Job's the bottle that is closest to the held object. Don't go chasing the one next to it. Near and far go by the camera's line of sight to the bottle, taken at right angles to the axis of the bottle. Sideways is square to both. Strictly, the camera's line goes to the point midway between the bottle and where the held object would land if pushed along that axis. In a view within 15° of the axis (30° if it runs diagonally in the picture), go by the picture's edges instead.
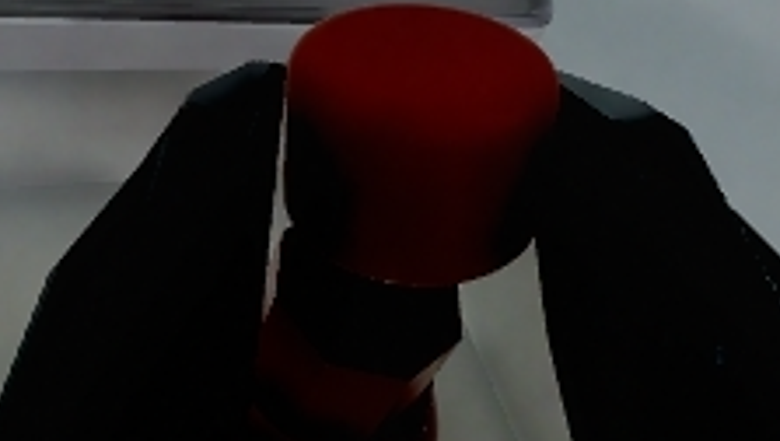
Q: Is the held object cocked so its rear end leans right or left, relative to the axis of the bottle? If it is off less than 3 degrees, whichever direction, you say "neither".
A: left

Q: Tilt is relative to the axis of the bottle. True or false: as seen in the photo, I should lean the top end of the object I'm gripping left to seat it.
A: False

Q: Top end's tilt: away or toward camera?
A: away

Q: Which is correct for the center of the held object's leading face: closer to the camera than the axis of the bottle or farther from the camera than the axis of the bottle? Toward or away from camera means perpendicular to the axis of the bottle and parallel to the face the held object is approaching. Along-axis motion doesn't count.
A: farther

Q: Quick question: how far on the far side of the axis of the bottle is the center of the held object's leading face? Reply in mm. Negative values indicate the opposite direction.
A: +6

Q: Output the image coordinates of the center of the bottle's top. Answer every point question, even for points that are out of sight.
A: x=371, y=282

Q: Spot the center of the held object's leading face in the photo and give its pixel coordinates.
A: x=409, y=199

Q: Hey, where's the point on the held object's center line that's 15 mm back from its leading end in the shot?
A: x=420, y=92

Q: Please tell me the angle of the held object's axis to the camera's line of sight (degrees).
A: 53.7

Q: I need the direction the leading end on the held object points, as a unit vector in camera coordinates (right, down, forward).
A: [-0.04, 0.90, 0.43]

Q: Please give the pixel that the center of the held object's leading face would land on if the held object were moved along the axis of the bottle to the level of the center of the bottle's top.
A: x=383, y=246
